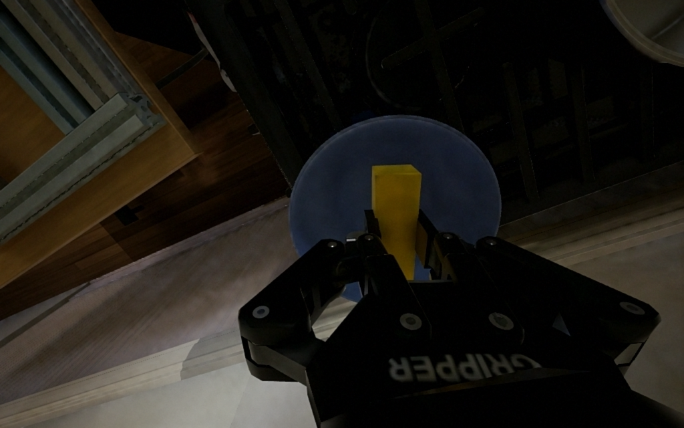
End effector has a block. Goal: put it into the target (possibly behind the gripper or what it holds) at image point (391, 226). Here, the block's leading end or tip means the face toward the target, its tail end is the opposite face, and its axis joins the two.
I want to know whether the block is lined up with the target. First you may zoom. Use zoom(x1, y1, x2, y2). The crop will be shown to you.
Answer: zoom(220, 8, 640, 428)
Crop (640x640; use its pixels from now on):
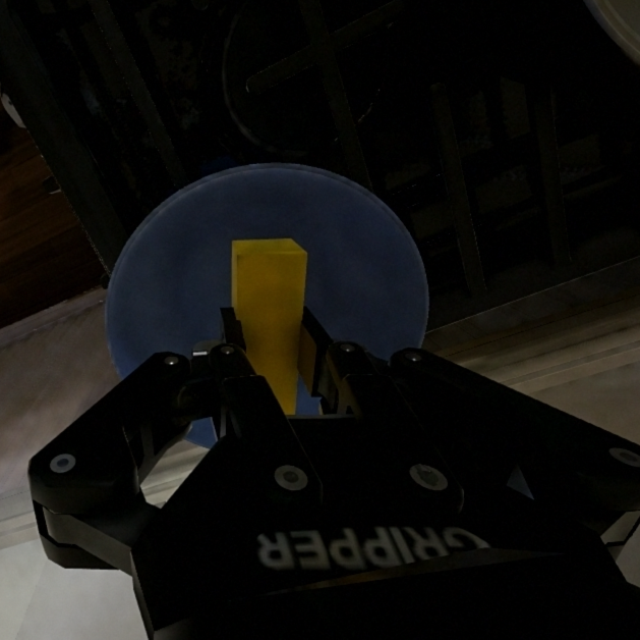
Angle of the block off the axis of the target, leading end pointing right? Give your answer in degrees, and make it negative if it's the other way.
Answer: -1
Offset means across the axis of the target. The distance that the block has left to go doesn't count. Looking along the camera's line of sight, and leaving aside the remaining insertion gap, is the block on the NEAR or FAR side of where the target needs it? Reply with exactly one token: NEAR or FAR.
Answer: NEAR
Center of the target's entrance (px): (261, 333)
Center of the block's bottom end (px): (258, 324)
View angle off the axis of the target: 27°
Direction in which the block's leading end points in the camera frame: [0.04, -0.37, 0.93]
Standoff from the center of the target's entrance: 20 mm
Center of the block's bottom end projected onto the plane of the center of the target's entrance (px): (254, 308)
